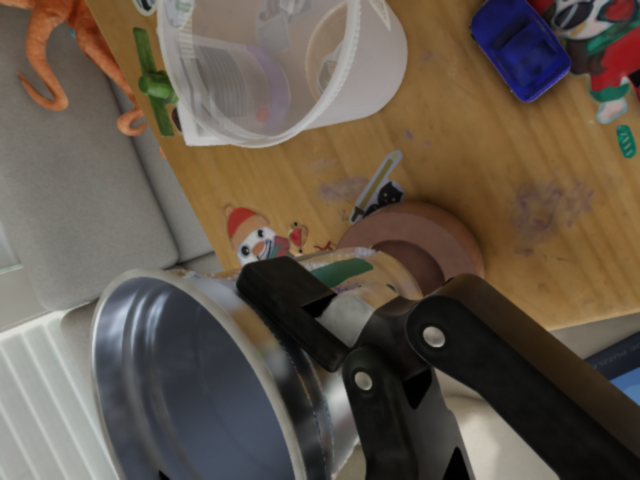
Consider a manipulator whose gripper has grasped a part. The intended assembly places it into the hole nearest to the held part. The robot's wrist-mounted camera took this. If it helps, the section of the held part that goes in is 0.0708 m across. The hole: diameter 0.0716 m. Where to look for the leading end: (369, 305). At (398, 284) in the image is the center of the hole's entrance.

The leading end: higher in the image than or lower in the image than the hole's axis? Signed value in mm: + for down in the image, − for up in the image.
-22.0
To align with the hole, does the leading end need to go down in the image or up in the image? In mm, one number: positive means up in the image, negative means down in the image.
-22.0
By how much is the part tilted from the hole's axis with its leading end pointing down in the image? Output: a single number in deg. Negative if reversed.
6
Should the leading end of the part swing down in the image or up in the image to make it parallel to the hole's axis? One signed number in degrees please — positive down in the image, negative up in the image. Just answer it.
-6
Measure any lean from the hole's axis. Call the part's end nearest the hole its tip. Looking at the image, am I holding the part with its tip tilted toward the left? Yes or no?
No
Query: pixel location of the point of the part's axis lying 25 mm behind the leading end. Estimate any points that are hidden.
(346, 320)
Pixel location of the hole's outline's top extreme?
(401, 240)
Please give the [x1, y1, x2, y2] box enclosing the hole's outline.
[355, 239, 446, 326]
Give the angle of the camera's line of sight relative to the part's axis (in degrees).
33
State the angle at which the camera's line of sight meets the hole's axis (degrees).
28
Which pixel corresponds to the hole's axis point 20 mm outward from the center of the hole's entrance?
(390, 294)
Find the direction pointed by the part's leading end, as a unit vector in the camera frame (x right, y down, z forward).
[0.57, -0.15, 0.81]
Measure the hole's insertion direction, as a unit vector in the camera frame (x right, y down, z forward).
[0.47, -0.27, 0.84]
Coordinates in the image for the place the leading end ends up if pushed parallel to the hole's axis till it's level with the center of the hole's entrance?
(408, 259)
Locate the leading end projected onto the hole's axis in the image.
(356, 337)
